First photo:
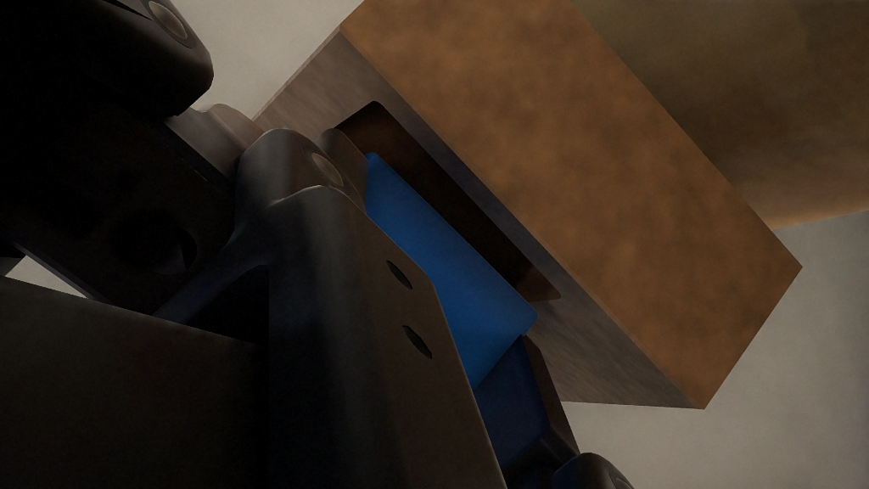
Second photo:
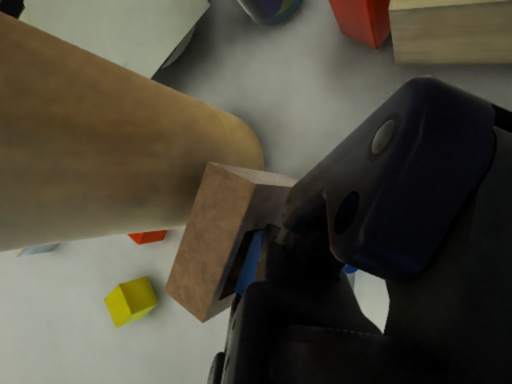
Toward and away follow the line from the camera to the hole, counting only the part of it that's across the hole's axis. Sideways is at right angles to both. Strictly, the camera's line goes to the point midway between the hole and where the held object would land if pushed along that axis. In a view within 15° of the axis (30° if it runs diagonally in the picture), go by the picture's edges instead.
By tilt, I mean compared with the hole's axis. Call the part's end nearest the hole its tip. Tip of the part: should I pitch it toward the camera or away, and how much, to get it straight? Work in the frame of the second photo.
Toward, 3°
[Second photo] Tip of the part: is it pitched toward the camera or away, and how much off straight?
Away, 3°
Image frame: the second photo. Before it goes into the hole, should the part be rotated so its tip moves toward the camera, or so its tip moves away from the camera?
It should be rotated so its tip moves toward the camera.
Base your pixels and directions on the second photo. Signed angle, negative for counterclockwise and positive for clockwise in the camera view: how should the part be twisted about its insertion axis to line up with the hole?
4°
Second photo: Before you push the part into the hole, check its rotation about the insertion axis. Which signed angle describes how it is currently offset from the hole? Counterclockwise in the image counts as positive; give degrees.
+4°
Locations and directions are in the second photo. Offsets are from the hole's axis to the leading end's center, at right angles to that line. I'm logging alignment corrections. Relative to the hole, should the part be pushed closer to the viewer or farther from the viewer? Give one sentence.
It should be pushed closer to the viewer.
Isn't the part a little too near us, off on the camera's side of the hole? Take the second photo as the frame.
No
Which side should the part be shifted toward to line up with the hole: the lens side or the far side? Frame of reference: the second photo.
the lens side
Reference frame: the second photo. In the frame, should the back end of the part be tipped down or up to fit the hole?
up
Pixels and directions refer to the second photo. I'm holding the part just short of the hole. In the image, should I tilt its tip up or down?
Down
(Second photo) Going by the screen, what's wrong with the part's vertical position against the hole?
It's high
